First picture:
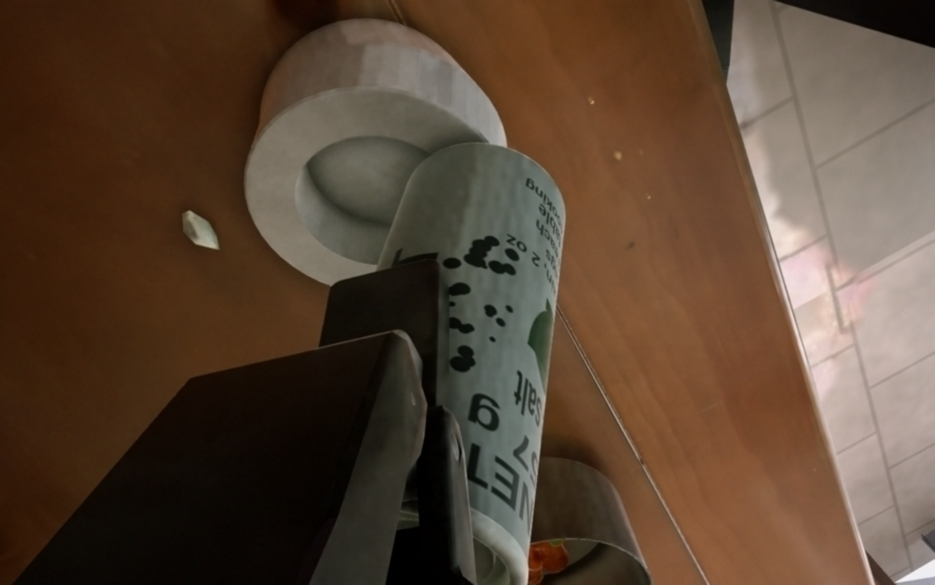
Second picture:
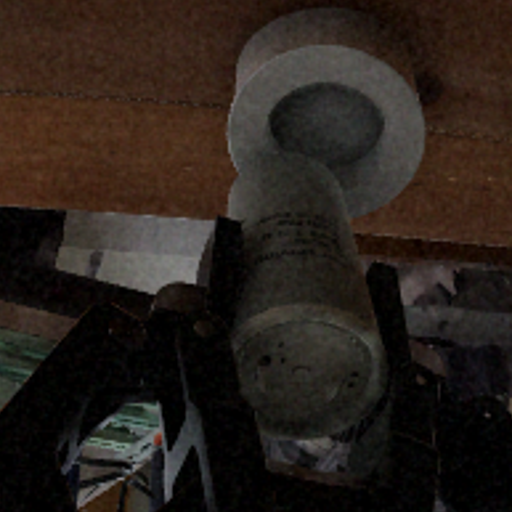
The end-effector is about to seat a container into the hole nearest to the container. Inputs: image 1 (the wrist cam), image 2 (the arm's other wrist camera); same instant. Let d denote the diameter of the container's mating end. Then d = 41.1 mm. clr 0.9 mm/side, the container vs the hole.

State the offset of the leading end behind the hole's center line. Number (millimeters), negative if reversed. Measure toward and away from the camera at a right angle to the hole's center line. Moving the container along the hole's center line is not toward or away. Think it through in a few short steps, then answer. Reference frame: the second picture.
The second picture: leading end at x=285, y=203, hole at x=326, y=139
The first picture: leading end at x=484, y=209, hole at x=378, y=205
Let g be the gap along the axis, d the offset away from the second picture's camera, and s the offset to the right in the second picture
s ≈ -12.6 mm
In the second picture it looks 23.2 mm out along the axis: 0.46 g + 0.89 d + 0.05 s = 23.2
In the first picture it looks -2.9 mm out along the axis: 0.64 g - 0.53 d - 0.57 s = -2.9
Solving: g = 4.5 mm, d = 24.5 mm
Final answer: 24.5
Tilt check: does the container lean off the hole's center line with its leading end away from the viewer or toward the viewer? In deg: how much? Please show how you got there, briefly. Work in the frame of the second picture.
If it were straight, the container would be seen about 33° from end-on
It's seen about 26° from end-on
Its back end leans 33 - 26 = 7° toward the viewer, so its leading end points away from the viewer
Final answer: away, 7 degrees
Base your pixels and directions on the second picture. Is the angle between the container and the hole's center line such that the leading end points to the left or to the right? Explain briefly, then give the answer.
Leading end at x=285, y=203
50 mm back along its center line: x=293, y=278
If it were straight, that would be at x=274, y=294
The difference has a component of 17.7 px to the right
At about 3.39 px/mm, that's 17.7 / 3.39 = 5.2 mm
Its back end leans asin(5.2 / 50) = 6° that way, so its leading end points to the left
Final answer: left
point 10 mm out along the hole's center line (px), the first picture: x=374, y=230
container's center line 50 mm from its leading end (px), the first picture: x=448, y=357
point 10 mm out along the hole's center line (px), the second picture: x=325, y=153
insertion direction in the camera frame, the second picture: [0.09, -0.62, 0.78]
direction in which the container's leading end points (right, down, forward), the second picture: [-0.02, -0.52, 0.85]
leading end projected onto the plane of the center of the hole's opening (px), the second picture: x=286, y=196
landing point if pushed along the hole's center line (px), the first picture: x=484, y=198
